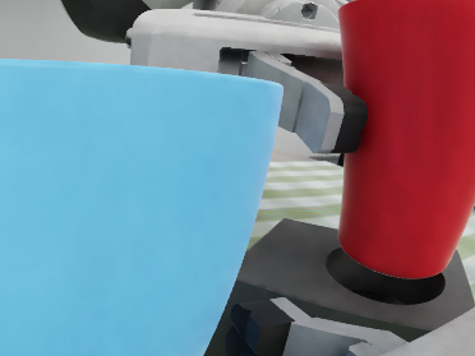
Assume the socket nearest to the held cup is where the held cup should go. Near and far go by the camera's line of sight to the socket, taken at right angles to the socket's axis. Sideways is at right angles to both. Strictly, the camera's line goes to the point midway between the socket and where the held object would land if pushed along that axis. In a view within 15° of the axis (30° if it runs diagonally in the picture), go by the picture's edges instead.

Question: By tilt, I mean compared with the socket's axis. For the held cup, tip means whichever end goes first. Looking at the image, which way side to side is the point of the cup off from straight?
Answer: Left
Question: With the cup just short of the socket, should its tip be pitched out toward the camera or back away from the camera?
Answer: Out toward the camera
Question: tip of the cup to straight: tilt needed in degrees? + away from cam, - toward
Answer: -2°
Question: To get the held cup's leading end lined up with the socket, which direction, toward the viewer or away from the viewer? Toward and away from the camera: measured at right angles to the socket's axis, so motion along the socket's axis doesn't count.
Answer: away
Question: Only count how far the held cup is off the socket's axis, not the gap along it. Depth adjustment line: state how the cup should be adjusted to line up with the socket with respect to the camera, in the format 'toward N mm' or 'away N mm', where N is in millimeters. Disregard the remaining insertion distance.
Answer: away 8 mm
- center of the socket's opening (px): (386, 269)
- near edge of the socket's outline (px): (375, 300)
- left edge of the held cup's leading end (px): (338, 234)
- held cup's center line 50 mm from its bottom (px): (421, 110)
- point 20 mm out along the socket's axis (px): (399, 222)
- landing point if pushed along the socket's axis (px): (384, 278)
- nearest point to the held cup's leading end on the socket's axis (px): (394, 242)
